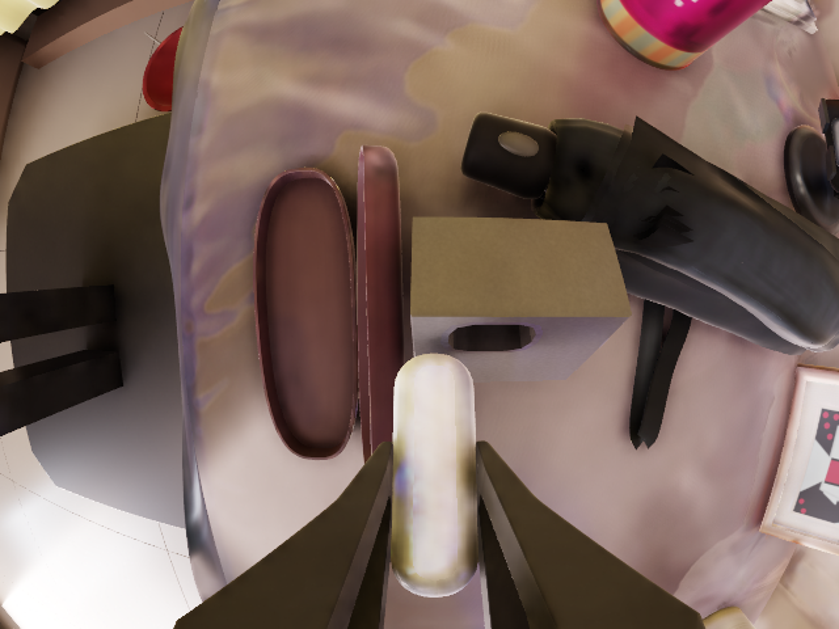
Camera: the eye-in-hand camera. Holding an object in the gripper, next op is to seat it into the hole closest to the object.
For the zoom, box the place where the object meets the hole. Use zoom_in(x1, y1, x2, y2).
zoom_in(230, 239, 620, 629)
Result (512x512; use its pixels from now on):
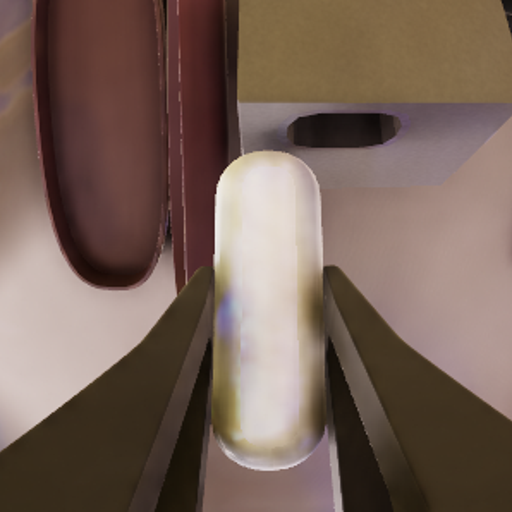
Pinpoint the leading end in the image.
(267, 155)
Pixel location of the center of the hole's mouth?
(343, 131)
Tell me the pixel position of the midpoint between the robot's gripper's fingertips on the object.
(268, 287)
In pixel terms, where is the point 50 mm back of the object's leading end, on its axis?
(269, 376)
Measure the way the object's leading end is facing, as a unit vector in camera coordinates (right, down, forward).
[0.00, -0.88, 0.47]
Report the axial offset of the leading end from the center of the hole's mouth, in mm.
2.9 mm
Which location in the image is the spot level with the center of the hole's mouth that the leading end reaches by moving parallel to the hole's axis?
(267, 143)
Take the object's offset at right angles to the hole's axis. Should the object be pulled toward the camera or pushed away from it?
pulled
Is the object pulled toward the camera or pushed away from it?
pushed
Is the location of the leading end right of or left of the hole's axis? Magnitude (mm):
left, 17.6 mm
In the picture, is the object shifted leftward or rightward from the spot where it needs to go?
It's shifted leftward.
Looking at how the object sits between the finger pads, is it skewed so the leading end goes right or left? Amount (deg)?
0°
